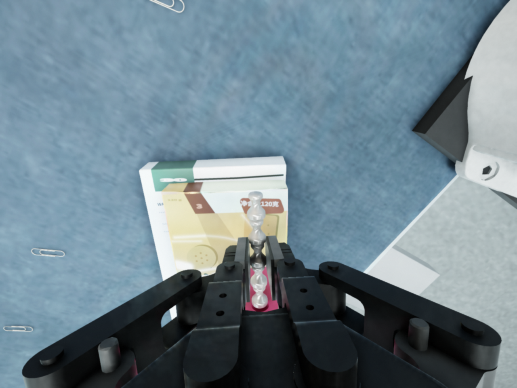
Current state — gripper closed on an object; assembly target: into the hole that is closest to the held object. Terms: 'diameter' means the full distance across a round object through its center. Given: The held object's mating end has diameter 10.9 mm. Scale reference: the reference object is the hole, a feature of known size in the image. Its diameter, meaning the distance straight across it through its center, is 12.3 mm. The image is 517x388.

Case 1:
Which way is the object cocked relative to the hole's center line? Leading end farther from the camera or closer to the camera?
closer
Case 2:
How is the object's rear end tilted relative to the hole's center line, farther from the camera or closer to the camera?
farther
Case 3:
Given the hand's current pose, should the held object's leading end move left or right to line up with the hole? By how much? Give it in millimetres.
0.3 mm right
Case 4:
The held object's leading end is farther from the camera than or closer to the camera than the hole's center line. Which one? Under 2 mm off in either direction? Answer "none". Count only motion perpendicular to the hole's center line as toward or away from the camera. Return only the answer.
none
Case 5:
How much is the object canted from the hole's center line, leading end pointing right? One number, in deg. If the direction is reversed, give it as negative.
0
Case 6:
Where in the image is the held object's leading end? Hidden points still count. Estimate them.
[259, 303]
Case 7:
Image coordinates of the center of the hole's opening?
[260, 304]
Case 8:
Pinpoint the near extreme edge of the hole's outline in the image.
[260, 311]
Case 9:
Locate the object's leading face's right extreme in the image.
[267, 302]
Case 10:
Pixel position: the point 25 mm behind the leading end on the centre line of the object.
[258, 272]
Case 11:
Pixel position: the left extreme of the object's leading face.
[251, 303]
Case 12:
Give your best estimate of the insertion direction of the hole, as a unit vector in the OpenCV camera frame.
[0.03, 0.92, 0.40]
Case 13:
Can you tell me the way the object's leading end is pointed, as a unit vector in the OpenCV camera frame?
[0.03, 0.94, 0.34]
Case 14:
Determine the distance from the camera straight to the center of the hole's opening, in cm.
18.4 cm
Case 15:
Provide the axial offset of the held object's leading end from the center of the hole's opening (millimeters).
0.8
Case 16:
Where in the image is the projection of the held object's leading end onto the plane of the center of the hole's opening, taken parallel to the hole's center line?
[259, 303]
